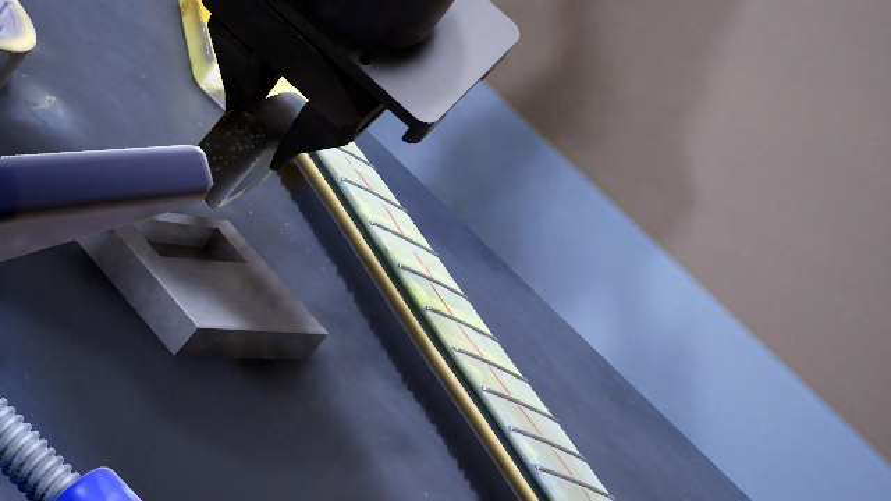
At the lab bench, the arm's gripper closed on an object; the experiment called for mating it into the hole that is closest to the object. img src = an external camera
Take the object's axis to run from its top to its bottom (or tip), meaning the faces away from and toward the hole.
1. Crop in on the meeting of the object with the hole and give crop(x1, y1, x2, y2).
crop(60, 40, 330, 310)
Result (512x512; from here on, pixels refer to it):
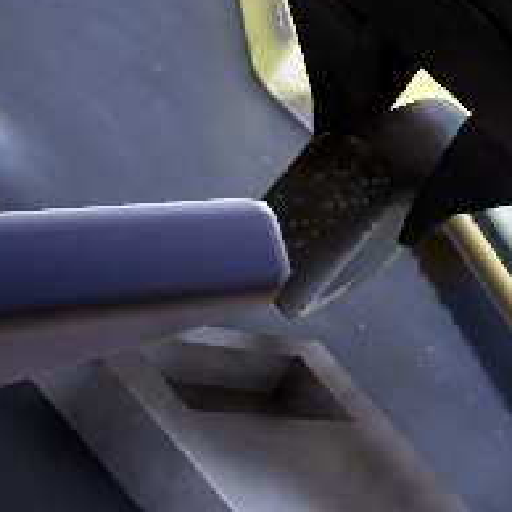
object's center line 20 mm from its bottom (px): [369, 189]
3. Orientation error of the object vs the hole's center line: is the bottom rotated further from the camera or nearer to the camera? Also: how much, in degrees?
0.8 degrees further
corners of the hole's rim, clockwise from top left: [123, 333], [300, 356], [362, 427], [188, 409]
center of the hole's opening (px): [246, 381]
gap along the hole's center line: 26.4 mm
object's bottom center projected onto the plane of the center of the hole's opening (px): [223, 362]
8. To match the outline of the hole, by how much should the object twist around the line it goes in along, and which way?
Clockwise, 18.5°.
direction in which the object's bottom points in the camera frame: [-0.64, 0.72, 0.27]
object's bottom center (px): [305, 264]
